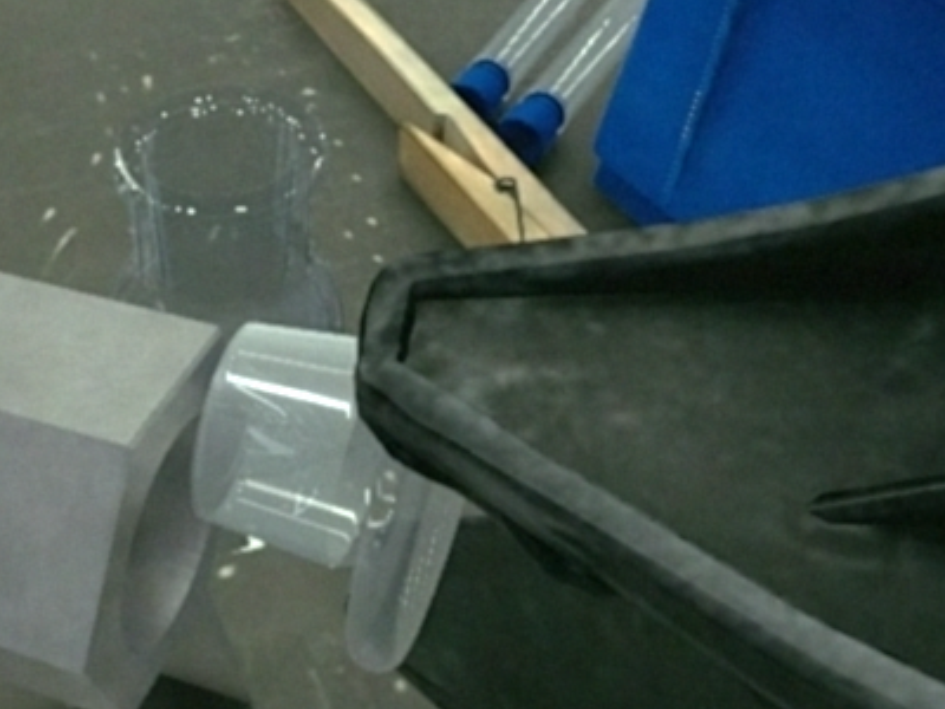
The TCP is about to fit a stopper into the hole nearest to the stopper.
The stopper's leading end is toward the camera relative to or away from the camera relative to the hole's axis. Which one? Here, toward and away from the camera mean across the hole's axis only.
Toward
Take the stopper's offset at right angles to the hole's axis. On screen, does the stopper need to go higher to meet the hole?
No
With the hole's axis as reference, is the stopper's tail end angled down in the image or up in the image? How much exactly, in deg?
Up, 1°
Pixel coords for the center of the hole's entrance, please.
(173, 535)
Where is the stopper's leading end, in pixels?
(229, 422)
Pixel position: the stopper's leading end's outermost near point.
(202, 409)
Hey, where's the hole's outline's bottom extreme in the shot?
(138, 655)
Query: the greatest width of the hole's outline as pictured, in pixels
252 px
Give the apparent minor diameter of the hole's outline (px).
71 px
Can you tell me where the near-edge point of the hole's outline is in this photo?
(134, 530)
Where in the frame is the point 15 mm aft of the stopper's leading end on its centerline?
(375, 460)
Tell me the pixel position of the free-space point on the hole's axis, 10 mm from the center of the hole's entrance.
(259, 561)
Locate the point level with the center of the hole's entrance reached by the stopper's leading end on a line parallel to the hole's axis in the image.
(180, 409)
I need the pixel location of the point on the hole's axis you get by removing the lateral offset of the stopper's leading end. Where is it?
(218, 549)
